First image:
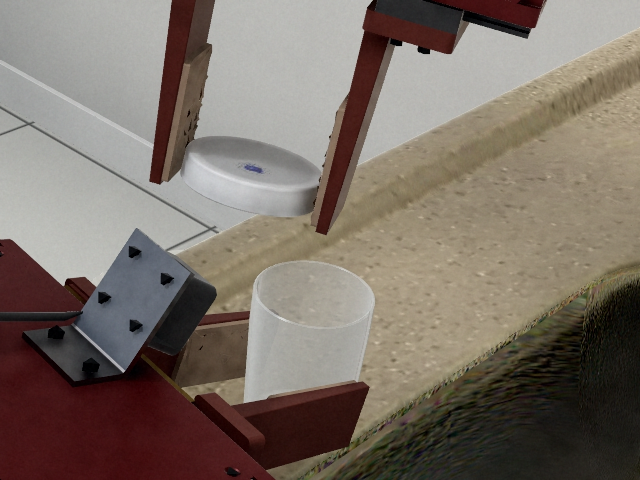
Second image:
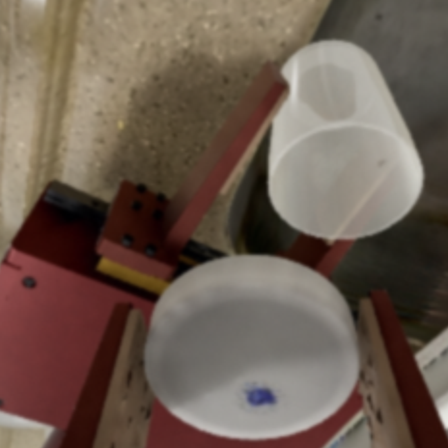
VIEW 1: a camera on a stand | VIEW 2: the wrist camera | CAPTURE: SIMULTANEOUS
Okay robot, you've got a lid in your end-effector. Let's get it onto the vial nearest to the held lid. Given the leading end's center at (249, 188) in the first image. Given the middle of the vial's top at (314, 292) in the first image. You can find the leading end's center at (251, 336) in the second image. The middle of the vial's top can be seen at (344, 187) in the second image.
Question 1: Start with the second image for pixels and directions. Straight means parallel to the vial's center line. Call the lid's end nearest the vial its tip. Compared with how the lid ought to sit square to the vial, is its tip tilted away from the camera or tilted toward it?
Away from the camera
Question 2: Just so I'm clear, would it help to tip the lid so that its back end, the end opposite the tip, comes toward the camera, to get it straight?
No
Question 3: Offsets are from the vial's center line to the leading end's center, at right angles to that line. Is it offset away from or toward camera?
Away
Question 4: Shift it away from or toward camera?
Toward
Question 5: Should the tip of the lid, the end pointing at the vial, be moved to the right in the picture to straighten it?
Yes
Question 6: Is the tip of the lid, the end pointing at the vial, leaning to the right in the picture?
No
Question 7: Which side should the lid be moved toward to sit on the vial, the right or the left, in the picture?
right
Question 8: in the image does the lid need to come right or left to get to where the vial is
right
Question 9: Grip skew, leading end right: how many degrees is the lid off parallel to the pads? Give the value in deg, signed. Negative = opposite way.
0
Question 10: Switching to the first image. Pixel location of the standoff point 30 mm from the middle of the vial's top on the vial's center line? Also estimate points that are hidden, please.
(325, 213)
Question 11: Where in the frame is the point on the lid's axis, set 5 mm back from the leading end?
(253, 173)
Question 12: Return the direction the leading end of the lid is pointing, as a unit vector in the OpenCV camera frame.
[-0.24, 0.91, 0.35]
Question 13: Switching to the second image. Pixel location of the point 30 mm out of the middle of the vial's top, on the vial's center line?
(358, 280)
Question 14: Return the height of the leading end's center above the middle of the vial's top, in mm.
37.7 mm
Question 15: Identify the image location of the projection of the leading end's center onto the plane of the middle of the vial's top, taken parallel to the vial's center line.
(258, 213)
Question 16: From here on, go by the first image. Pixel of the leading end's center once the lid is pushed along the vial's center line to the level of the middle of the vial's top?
(238, 289)
